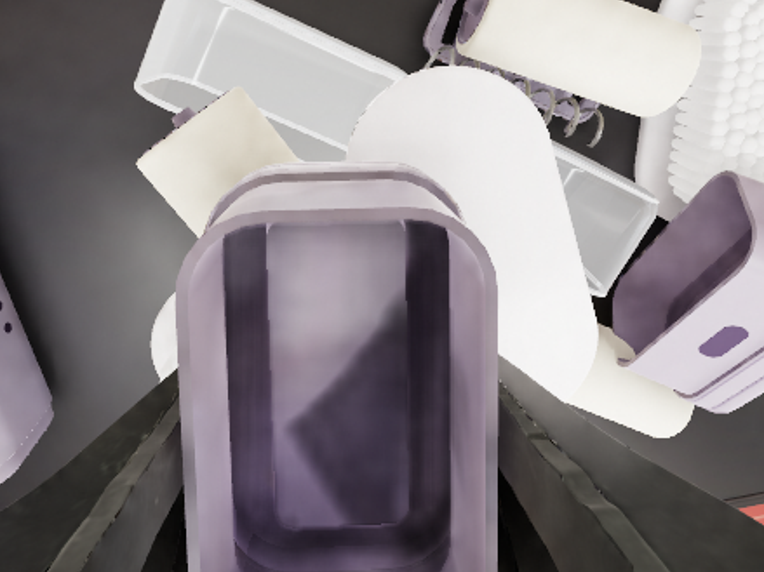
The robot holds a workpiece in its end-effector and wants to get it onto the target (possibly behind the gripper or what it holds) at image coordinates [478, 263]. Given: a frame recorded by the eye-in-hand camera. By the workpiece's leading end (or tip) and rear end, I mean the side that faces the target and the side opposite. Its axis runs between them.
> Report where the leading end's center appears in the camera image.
[338, 359]
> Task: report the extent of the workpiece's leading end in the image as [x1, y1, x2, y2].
[218, 159, 450, 549]
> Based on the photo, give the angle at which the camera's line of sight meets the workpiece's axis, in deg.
28°
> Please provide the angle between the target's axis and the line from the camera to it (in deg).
30°
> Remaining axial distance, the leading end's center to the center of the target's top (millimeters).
27.0 mm
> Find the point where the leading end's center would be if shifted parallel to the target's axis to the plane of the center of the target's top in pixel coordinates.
[338, 286]
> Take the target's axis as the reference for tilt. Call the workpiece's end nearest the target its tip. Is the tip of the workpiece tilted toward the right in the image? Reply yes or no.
no
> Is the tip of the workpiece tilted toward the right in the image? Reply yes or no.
no
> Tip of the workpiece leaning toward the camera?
No
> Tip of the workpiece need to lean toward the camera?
Yes
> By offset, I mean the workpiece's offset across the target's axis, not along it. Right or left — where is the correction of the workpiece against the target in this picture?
Right
